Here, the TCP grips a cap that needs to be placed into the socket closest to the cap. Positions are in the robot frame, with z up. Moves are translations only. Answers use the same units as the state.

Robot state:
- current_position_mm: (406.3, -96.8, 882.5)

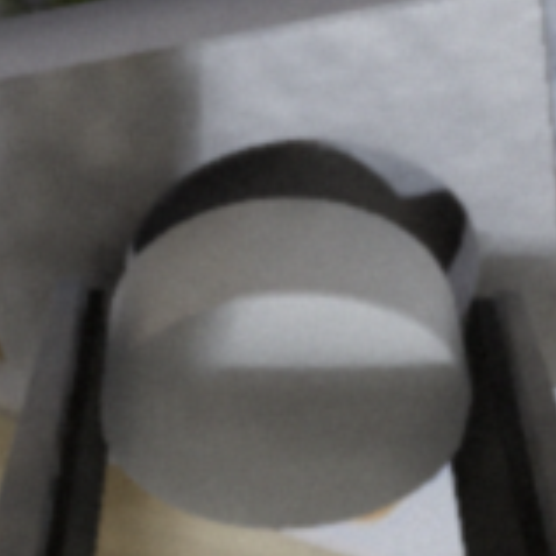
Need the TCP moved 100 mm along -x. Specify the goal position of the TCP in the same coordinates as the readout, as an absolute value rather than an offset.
(306.3, -96.8, 882.5)
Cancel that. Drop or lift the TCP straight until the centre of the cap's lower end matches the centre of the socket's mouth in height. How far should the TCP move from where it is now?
(0.0, 0.0, -5.4)
